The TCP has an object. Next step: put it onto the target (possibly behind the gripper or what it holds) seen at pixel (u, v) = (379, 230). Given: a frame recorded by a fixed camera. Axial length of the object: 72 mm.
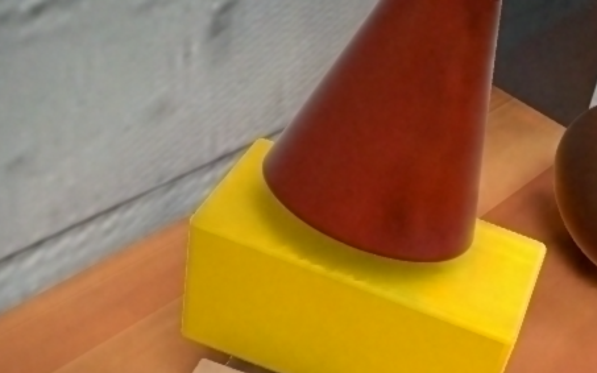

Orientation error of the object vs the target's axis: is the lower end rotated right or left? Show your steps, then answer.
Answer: Lower end at (369,203)
30 mm back along its center line: (430,43)
If it were straight, that would be at (404,51)
The difference has a component of 23.5 px right
At about 6.38 px/mm, that's 23.5 / 6.38 = 3.7 mm
Its back end leans asin(3.7 / 30) = 7° that way, so its lower end points left
Final answer: Left
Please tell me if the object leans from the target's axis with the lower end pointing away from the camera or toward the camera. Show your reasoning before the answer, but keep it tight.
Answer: If it were straight, the object would be seen about 53° from end-on
It's seen about 66° from end-on
Its back end leans 66 - 53 = 13° away from the camera, so its lower end points toward the camera
Final answer: Toward
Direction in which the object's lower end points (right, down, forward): [-0.38, 0.80, 0.46]
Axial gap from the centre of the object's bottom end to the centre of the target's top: 5.5 mm
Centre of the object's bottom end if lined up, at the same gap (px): (385,206)
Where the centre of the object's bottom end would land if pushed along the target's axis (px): (363,227)
